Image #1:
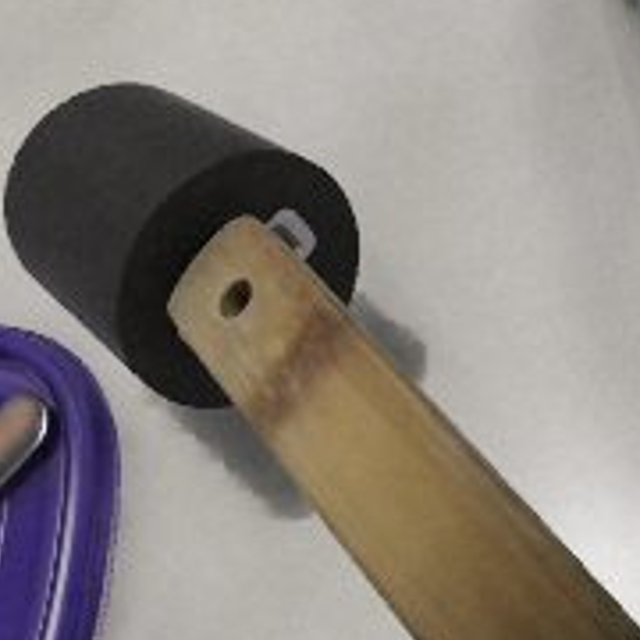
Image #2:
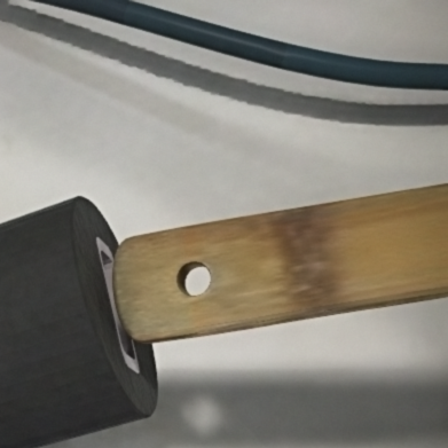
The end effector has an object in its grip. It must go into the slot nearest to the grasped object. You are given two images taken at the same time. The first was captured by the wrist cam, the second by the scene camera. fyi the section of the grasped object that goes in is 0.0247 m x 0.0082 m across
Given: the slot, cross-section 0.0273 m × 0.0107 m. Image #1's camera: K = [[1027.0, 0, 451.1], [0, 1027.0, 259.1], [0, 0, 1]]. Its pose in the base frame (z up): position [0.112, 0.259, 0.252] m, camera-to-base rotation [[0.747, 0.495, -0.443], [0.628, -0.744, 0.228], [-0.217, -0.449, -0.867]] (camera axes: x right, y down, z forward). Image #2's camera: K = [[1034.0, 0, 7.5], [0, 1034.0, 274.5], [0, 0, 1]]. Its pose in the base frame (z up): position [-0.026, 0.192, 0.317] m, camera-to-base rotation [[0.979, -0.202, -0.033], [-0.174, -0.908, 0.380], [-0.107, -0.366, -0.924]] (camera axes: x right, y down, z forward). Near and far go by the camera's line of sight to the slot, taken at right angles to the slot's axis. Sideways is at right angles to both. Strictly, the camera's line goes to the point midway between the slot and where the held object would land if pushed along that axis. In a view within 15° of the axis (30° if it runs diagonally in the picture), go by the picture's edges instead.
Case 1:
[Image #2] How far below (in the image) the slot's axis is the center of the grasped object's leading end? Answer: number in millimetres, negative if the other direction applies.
-2.4
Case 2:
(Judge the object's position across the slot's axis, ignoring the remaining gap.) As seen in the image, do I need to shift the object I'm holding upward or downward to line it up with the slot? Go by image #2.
downward
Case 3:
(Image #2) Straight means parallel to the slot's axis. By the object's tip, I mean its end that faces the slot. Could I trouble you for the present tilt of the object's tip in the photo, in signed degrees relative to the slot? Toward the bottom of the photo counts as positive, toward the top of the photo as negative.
-8°
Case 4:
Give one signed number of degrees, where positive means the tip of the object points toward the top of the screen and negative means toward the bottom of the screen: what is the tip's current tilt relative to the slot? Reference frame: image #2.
8
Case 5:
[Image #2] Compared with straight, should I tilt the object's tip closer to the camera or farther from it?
Closer to the camera.
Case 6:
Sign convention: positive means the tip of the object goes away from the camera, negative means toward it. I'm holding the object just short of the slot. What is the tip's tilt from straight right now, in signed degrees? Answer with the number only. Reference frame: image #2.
3
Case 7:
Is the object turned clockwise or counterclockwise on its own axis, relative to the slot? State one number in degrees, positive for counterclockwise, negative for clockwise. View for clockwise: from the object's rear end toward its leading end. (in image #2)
+10
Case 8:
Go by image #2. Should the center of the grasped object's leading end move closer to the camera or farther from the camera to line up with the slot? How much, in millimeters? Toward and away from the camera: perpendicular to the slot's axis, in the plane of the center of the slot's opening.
Farther, 13.3 mm
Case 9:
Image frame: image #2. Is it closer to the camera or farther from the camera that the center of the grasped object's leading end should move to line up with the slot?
Farther
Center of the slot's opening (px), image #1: x=248, y=284
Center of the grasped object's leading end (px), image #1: x=210, y=260
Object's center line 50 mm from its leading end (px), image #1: x=330, y=402
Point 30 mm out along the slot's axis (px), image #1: x=332, y=341
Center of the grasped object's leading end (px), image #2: x=115, y=294
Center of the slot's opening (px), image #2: x=117, y=304
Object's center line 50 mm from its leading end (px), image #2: x=338, y=258
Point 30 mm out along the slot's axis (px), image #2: x=236, y=267
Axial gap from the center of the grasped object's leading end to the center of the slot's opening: 3.3 mm
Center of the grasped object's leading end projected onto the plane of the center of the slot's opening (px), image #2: x=102, y=298
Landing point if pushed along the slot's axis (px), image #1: x=201, y=254
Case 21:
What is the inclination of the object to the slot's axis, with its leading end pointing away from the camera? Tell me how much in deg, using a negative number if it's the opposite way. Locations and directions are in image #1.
+1
